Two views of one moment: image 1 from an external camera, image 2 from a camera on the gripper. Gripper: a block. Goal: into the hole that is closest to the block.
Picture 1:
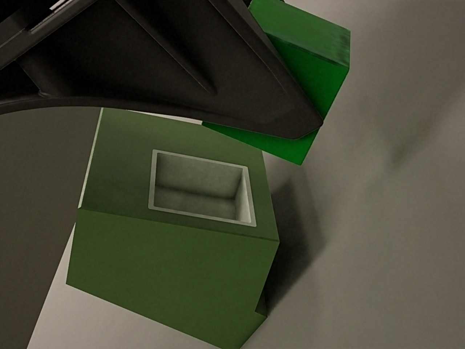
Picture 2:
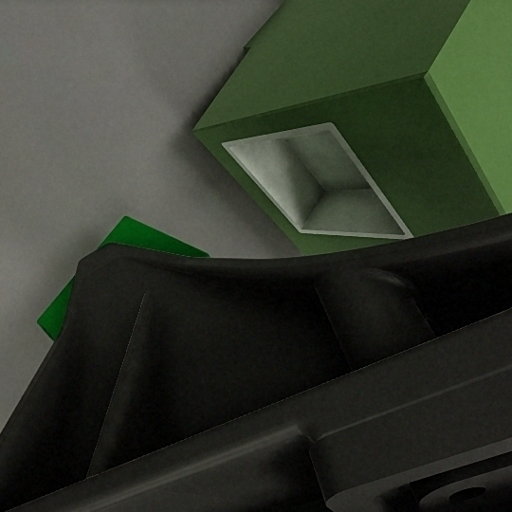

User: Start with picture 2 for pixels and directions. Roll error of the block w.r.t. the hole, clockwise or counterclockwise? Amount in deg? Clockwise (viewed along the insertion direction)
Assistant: clockwise, 13 deg

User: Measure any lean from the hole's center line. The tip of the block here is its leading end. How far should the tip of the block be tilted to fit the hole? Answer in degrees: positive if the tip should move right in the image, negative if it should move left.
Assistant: -5°

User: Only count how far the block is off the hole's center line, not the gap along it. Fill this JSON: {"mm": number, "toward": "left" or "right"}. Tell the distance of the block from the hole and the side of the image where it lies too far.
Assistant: {"mm": 14.1, "toward": "left"}

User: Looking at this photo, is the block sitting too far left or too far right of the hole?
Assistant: It's sitting too far left.

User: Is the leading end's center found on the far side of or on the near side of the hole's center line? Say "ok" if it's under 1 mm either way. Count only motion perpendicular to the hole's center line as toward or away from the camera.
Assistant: far side

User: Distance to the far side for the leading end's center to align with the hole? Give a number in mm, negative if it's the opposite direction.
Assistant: -5.4

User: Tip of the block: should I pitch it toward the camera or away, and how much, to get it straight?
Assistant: Away, 3°

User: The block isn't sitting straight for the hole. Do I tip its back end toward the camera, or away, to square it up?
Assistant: Toward
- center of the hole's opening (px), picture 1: (201, 185)
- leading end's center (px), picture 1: (257, 122)
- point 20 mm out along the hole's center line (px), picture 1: (213, 143)
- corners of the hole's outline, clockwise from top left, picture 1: (157, 152), (243, 168), (251, 223), (153, 206)
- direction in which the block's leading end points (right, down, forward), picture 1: [-0.35, 0.78, 0.52]
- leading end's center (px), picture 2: (199, 272)
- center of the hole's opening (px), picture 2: (312, 188)
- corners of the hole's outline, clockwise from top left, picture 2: (228, 147), (329, 129), (406, 235), (301, 229)
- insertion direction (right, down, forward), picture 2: [0.55, -0.81, 0.20]
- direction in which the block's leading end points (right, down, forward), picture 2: [0.62, -0.77, 0.13]
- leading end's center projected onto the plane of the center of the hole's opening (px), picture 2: (265, 171)
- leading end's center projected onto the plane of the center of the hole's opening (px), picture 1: (233, 203)
